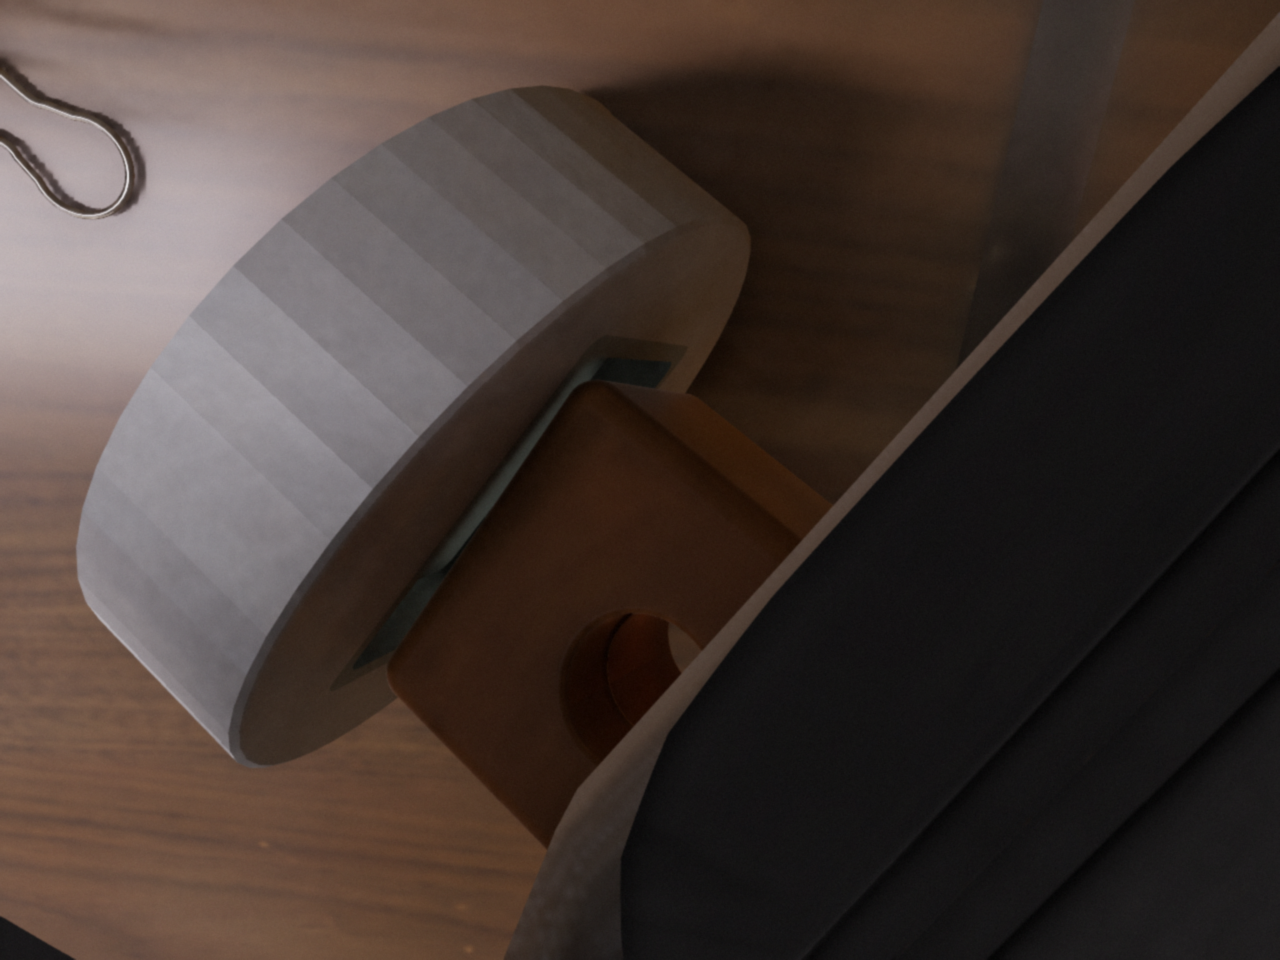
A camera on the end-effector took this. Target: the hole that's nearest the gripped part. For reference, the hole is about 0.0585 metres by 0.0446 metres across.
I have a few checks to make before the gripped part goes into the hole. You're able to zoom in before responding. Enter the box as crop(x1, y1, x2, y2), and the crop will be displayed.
crop(110, 190, 810, 890)
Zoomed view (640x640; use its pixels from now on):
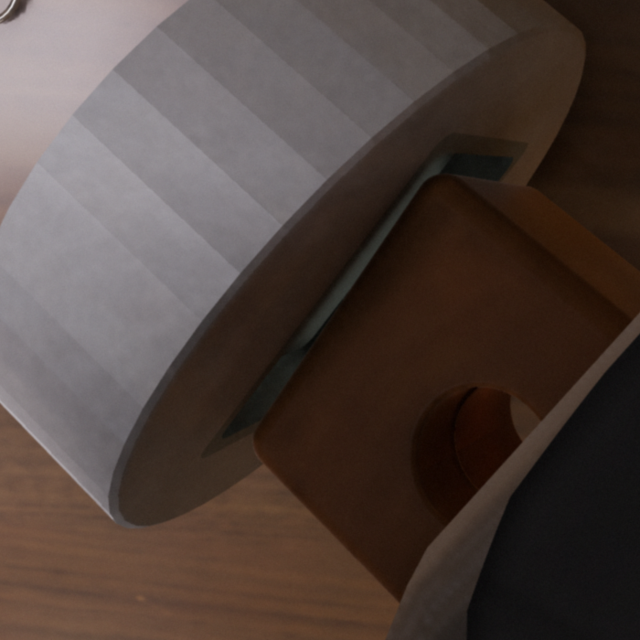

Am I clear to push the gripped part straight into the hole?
Not yet. Swing the gripped part's rear end 7 degrees away from the viewer, pivoting on its leading end. Move the gripped part 4.8 mm away from the viewer. Then push it straight in.

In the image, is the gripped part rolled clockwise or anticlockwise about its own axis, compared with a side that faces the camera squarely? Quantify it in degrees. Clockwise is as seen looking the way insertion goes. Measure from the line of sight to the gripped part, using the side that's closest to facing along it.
21 degrees anticlockwise
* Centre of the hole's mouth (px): (379, 287)
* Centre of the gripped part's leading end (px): (392, 301)
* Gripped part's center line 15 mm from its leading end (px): (457, 359)
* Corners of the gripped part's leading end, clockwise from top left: (427, 165), (521, 181), (367, 397), (240, 441)
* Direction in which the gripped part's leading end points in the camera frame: [-0.73, -0.62, 0.27]
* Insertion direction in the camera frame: [-0.74, -0.66, 0.15]
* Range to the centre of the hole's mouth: 15.2 cm
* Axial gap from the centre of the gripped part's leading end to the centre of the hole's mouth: 4.3 mm
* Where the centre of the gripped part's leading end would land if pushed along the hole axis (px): (373, 284)
